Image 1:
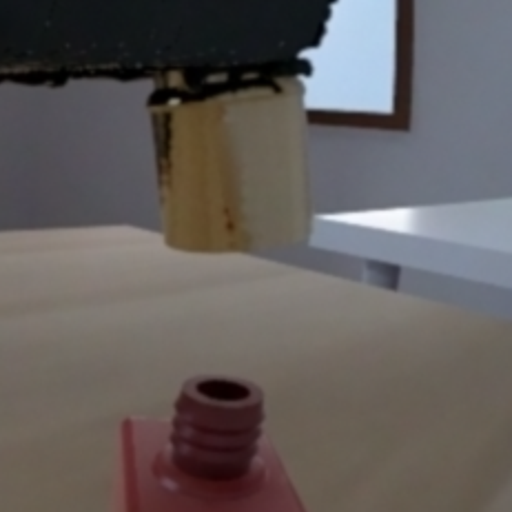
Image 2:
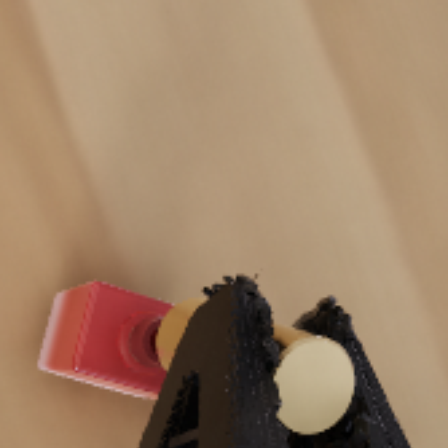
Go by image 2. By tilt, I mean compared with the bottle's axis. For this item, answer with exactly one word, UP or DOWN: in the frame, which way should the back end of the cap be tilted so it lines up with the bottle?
UP
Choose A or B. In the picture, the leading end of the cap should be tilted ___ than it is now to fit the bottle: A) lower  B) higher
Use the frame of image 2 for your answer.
A
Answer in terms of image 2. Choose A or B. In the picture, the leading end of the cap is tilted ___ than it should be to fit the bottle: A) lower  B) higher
B
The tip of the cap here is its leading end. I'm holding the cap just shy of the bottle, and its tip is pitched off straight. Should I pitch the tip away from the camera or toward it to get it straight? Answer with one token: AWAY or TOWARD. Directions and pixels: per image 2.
TOWARD
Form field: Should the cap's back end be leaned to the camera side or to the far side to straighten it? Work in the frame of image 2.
The back end should be leaned 2° to the far side.
